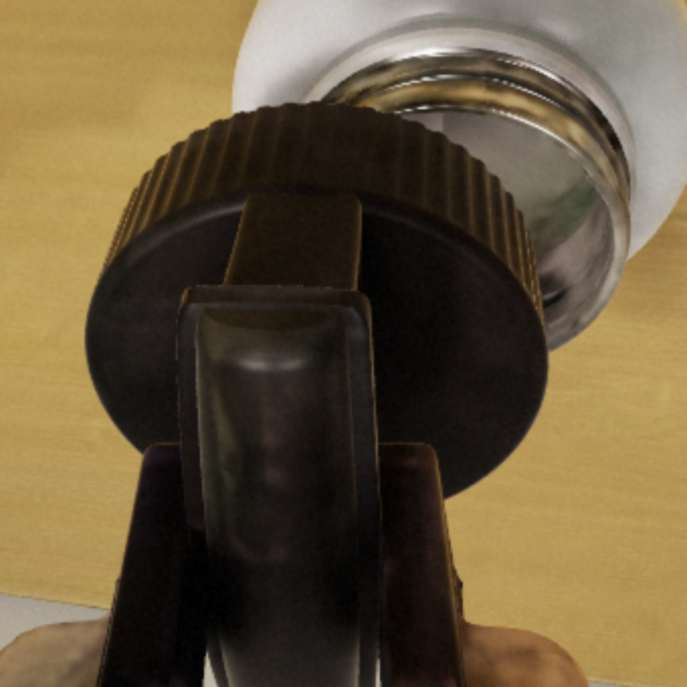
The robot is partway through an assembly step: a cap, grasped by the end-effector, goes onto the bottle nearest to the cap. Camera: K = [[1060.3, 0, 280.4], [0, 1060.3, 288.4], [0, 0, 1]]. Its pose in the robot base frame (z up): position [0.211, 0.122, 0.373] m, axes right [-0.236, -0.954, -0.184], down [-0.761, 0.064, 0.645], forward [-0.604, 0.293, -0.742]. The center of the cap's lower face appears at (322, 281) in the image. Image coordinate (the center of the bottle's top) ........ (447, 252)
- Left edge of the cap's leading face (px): (115, 257)
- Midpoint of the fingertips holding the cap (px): (288, 498)
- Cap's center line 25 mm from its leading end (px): (310, 392)
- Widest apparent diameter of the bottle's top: 349 px
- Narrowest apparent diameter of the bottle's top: 270 px
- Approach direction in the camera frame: [0.18, -0.65, 0.74]
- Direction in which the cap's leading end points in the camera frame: [0.10, -0.65, 0.76]
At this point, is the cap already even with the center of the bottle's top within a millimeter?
No
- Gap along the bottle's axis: 1.3 cm
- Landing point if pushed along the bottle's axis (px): (334, 232)
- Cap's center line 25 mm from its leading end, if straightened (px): (295, 391)
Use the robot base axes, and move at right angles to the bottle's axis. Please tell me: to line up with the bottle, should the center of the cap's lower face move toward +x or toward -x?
-x
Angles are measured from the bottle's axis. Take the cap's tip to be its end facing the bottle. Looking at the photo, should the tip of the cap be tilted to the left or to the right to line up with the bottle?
To the right.
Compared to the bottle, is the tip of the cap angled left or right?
Left.
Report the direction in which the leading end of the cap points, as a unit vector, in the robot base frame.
[0.02, 0.09, -1.00]
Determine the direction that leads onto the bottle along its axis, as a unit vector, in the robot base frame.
[0.00, 0.00, -1.00]
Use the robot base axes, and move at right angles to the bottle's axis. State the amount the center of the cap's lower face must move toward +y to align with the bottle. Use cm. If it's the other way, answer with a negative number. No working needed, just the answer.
-1.9
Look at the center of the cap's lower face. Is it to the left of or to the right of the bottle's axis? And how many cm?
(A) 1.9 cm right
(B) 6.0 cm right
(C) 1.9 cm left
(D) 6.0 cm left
C
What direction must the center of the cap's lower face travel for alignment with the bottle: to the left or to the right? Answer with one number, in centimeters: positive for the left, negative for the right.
-1.9
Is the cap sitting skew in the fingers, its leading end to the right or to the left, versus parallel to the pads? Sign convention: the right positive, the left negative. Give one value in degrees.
4
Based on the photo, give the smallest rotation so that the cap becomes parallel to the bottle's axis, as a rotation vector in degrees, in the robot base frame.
[-5, 1, 0]
